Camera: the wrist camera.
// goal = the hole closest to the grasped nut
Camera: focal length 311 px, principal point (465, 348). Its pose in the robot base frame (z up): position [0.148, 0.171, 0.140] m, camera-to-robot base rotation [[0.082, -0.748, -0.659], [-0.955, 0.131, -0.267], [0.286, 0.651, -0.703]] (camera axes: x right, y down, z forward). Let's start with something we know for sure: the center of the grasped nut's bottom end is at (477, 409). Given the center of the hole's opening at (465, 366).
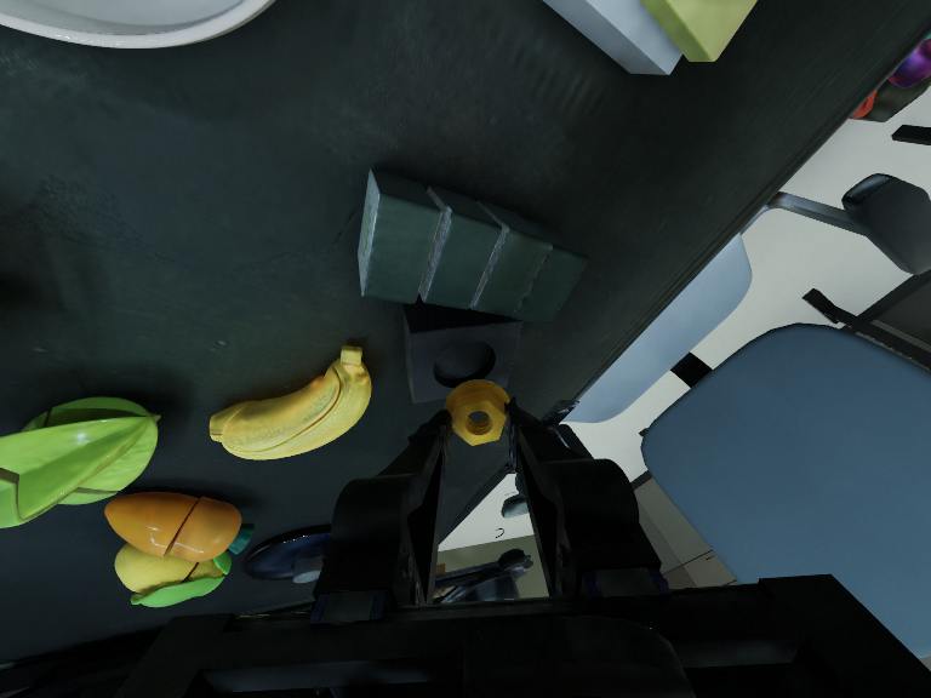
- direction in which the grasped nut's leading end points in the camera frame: [-0.01, -0.35, 0.94]
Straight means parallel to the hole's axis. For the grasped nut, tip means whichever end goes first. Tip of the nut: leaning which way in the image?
Right
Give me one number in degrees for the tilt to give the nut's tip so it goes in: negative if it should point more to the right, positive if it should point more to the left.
+9°
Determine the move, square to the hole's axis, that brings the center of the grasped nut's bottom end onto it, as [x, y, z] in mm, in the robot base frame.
[8.2, 0.3, 0.0]
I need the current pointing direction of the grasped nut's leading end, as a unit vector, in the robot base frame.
[-0.36, -0.29, -0.89]
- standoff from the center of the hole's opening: 24 mm
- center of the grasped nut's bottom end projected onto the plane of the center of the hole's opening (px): (464, 376)
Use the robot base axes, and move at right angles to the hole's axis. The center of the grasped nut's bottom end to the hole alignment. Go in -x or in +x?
+x
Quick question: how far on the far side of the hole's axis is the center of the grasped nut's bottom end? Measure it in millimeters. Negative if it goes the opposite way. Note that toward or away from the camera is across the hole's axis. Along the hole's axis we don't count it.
8
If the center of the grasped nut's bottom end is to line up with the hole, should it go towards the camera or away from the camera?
towards
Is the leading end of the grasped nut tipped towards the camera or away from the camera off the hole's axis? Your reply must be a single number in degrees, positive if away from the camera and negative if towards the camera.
26
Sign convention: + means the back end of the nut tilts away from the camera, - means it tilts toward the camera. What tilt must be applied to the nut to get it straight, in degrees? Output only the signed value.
+26
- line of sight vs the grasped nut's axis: 32°
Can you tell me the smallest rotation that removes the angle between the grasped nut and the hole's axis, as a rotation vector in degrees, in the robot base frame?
[17, -21, 0]
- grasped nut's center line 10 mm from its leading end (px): (478, 420)
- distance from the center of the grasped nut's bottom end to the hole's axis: 8 mm
